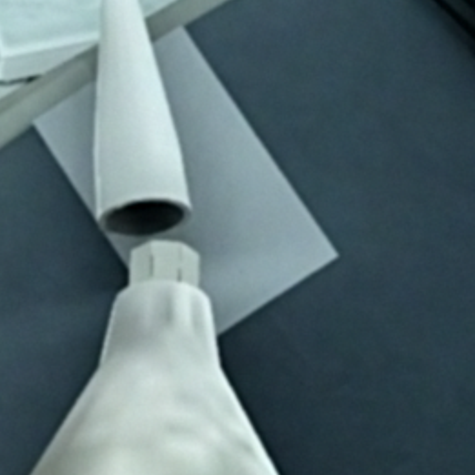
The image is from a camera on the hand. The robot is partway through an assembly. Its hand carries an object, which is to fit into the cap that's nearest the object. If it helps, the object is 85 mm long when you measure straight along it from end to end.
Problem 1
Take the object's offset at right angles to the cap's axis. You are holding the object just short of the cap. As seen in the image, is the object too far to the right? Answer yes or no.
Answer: Yes

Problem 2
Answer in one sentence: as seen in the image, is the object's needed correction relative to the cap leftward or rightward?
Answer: Its needed correction is leftward.

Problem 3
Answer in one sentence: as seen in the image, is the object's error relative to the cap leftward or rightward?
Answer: Its error is rightward.

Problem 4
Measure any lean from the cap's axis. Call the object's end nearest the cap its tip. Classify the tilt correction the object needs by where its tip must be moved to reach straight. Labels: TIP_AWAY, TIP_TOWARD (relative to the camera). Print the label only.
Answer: TIP_TOWARD

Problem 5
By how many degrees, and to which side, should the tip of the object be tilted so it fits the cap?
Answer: 8° to the left

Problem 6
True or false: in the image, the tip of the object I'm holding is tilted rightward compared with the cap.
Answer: True
